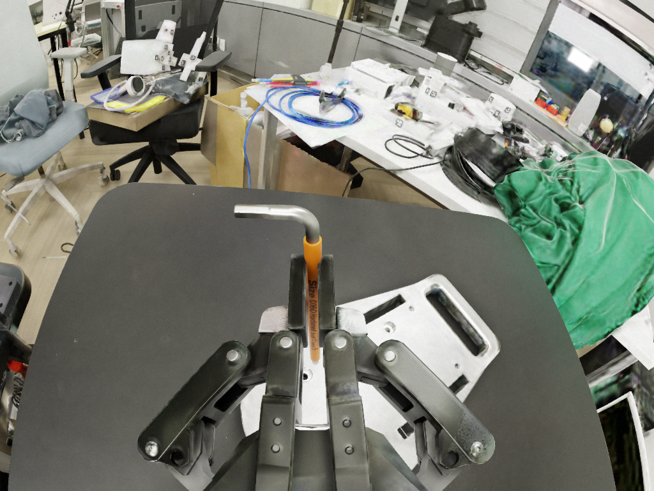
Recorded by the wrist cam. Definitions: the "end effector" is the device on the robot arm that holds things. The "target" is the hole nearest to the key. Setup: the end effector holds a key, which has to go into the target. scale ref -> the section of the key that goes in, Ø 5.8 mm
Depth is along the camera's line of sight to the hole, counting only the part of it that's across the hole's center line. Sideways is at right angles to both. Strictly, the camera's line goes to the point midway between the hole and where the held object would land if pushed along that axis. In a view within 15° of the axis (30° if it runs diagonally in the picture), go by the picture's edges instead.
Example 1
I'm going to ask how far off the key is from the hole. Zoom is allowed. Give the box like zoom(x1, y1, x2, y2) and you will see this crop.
zoom(250, 310, 350, 410)
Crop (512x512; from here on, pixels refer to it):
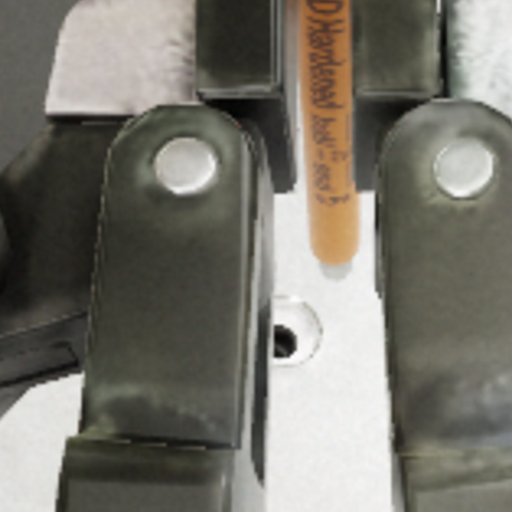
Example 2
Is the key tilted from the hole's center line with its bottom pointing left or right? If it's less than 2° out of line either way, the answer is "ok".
right
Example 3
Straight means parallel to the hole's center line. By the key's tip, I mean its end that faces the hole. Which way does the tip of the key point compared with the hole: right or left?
Right
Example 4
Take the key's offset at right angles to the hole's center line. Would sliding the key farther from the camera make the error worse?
Yes
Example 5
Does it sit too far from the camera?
Yes.
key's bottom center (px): [335, 269]
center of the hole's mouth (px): [284, 330]
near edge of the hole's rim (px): [270, 360]
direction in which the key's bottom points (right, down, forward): [-0.02, 0.67, 0.74]
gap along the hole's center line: 30.4 mm
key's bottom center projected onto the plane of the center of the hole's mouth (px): [306, 329]
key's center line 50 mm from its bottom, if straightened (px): [400, 135]
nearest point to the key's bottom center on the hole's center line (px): [312, 270]
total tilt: 10°
